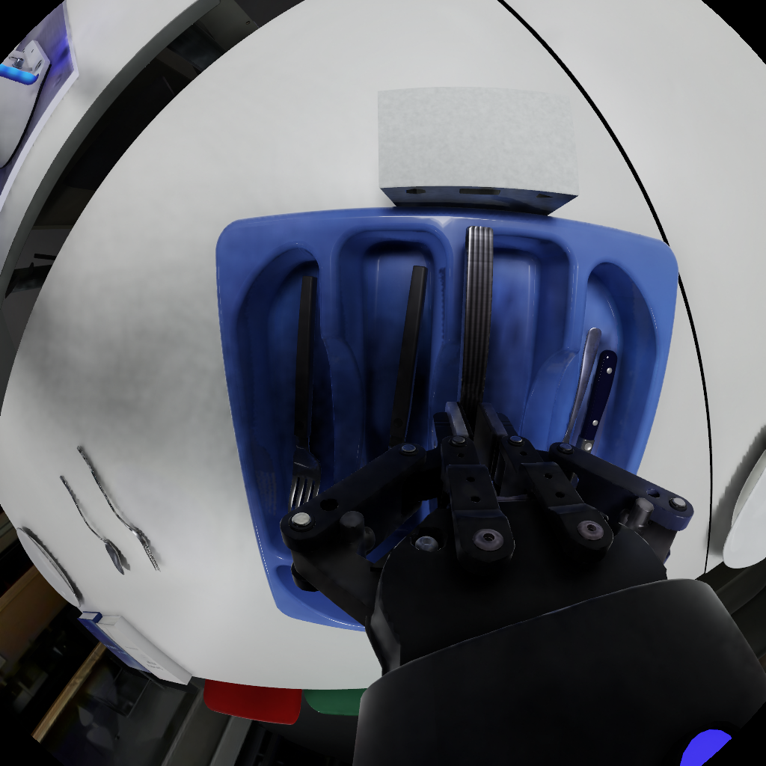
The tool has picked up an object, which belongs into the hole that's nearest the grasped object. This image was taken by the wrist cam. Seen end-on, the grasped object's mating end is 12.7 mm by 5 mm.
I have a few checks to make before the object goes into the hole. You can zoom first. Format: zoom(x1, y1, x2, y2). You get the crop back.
zoom(350, 160, 560, 370)
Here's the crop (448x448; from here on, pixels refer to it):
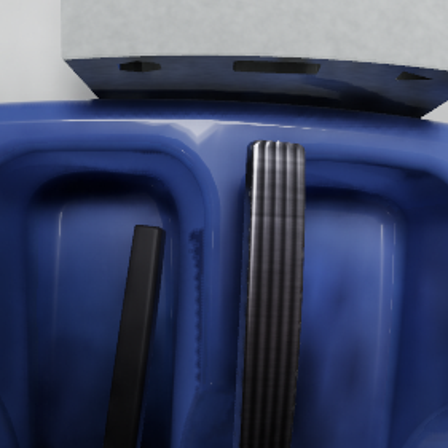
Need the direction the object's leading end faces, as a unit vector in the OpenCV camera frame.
[0.00, -0.95, -0.33]
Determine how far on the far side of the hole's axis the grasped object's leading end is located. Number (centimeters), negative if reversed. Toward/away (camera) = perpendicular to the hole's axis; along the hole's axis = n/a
-0.20
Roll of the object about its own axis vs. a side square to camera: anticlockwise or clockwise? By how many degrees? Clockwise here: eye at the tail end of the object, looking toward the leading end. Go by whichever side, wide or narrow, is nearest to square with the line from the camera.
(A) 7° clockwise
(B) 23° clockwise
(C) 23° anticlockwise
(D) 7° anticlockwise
B
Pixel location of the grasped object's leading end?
[276, 142]
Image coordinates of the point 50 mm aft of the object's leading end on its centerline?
[266, 378]
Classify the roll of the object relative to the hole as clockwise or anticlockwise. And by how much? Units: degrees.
Clockwise, 19°
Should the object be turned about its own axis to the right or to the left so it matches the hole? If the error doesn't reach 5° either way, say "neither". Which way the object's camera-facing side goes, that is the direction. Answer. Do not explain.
Left
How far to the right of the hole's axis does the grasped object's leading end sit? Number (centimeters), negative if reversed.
-0.04
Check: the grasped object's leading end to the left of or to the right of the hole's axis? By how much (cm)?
Left, 0.04 cm
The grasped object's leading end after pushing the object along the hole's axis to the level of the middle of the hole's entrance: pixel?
[274, 65]
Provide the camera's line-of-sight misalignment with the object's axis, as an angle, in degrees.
82°
